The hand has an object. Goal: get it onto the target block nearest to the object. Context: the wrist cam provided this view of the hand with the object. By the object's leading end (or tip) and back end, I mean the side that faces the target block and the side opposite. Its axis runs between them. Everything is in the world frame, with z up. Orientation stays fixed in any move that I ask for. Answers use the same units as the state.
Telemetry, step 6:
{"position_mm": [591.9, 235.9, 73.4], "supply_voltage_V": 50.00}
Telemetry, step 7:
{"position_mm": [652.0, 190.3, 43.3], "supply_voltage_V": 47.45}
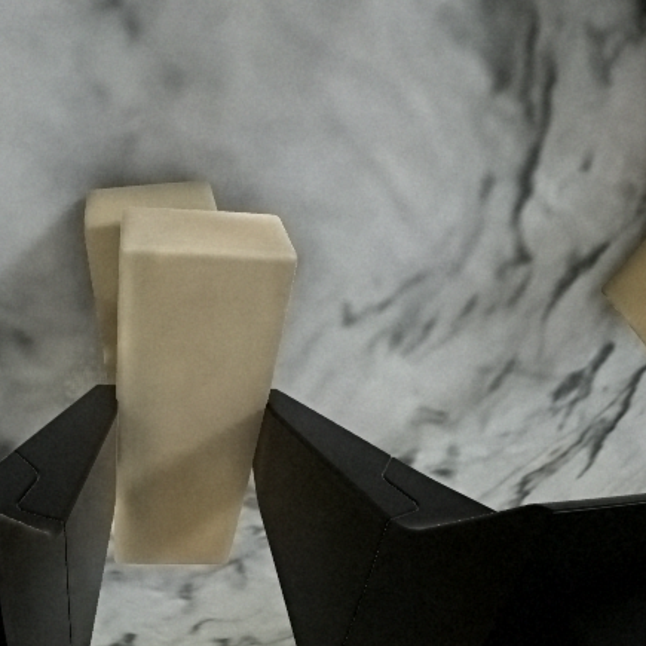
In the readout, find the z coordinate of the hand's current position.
43.3 mm
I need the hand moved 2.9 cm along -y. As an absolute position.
[652.0, 161.3, 43.3]
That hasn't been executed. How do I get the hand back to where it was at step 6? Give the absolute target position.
[591.9, 235.9, 73.4]
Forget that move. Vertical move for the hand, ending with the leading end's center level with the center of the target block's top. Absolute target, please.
[652.0, 190.3, 30.9]
